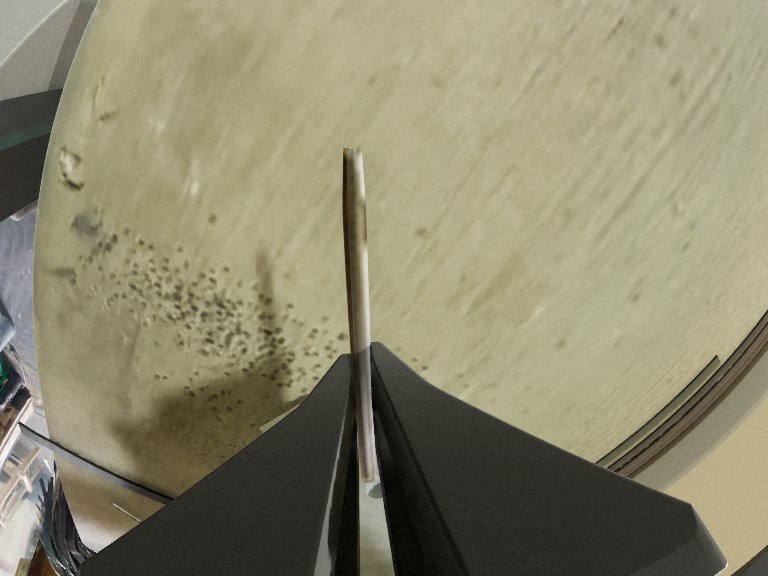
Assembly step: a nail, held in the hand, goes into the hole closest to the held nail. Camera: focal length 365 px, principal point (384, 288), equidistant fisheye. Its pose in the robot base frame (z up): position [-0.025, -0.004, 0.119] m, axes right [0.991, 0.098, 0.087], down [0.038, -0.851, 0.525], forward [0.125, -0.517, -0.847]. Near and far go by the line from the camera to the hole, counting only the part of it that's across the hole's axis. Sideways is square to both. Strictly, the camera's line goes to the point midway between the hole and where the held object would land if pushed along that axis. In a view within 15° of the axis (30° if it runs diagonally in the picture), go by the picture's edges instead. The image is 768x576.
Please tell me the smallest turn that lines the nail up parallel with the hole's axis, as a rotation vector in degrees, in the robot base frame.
[7, 2, 13]
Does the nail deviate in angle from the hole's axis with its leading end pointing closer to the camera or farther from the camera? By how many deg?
Closer, 2.1°
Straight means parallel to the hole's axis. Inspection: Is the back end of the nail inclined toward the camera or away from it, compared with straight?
The back end is inclined 2.1° away from the camera.
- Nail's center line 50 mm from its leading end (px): (360, 351)
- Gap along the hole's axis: 13.8 mm
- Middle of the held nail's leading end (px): (368, 478)
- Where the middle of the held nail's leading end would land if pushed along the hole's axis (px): (379, 495)
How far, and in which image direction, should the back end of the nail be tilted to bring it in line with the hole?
14.9° to the left
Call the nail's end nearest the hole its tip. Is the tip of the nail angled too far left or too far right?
Too far left
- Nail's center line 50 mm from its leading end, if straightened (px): (310, 375)
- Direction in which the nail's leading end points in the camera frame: [0.01, 0.91, 0.41]
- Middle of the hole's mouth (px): (378, 487)
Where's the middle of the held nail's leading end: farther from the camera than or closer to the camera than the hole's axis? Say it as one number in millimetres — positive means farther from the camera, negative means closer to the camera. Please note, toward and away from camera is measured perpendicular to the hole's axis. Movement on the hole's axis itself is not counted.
-3.1
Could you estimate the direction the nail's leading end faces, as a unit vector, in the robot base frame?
[0.10, -0.99, 0.13]
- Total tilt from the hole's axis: 15.0°
